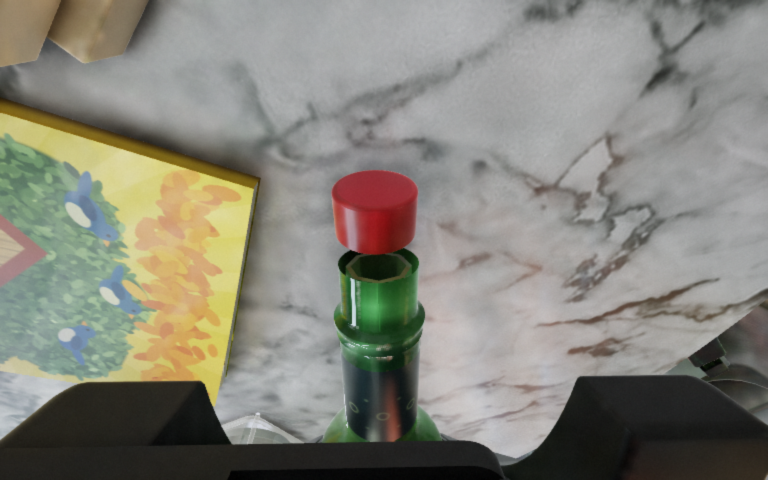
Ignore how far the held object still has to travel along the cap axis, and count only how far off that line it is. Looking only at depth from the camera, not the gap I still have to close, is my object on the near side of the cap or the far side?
It's on the near side.
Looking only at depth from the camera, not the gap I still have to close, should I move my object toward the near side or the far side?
Toward the far side.
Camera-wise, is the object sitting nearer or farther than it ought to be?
nearer
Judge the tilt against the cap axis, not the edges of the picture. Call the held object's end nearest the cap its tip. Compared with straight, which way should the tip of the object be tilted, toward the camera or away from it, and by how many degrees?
Toward the camera, 12°
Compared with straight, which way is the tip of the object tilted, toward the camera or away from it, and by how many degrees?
Away from the camera, 12°
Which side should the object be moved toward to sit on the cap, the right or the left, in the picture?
left
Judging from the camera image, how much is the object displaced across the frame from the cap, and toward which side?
0.6 mm toward the right
